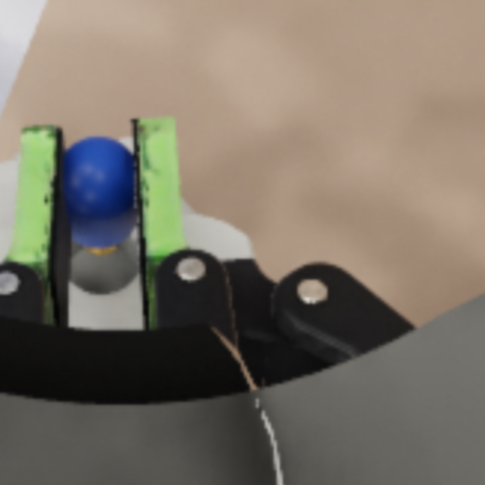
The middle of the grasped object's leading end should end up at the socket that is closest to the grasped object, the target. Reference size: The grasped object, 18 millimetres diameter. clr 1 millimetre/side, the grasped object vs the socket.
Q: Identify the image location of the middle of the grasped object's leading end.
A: (100,236)
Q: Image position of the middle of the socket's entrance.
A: (101,252)
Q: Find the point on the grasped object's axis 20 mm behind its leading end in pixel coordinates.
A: (99,206)
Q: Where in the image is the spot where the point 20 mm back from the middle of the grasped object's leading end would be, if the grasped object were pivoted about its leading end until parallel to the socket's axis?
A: (101,204)
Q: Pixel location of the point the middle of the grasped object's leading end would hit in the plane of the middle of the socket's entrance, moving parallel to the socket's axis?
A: (100,238)
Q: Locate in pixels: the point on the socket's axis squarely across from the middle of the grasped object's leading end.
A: (101,250)
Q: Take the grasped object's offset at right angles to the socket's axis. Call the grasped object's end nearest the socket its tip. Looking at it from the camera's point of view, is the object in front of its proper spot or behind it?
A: behind
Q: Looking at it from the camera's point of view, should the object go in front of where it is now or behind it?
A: front
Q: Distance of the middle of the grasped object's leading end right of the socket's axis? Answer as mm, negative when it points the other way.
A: -0.2
